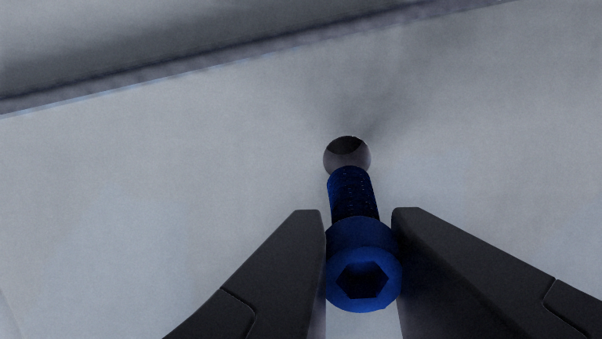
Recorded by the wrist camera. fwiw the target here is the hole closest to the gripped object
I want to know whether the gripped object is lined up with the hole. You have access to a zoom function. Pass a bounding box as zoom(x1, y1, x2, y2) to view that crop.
zoom(270, 90, 450, 270)
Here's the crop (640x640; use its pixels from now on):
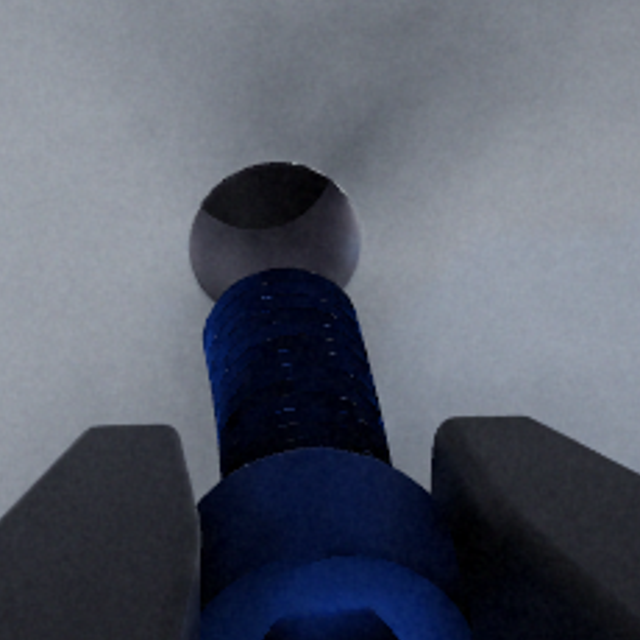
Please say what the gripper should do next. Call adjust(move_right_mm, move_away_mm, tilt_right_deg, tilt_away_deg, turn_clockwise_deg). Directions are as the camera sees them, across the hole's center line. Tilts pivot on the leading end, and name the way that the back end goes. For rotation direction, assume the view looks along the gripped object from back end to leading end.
adjust(0.6, -1.5, 1, -7, 0)
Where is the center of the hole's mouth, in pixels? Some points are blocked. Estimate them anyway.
[275, 244]
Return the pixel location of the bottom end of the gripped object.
[281, 330]
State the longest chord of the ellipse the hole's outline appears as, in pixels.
169
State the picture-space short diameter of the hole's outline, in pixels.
157
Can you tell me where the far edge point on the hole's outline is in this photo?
[290, 321]
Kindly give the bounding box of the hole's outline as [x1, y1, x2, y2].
[191, 164, 359, 323]
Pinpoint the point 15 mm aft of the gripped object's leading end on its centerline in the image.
[304, 496]
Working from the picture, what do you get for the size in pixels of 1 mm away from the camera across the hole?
17.5
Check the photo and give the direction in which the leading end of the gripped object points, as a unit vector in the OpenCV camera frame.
[-0.01, -0.48, 0.88]
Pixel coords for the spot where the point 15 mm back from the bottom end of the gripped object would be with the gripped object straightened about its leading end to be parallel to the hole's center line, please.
[305, 462]
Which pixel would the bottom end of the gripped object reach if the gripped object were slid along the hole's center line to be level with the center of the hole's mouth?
[270, 273]
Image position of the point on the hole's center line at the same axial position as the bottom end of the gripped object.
[286, 300]
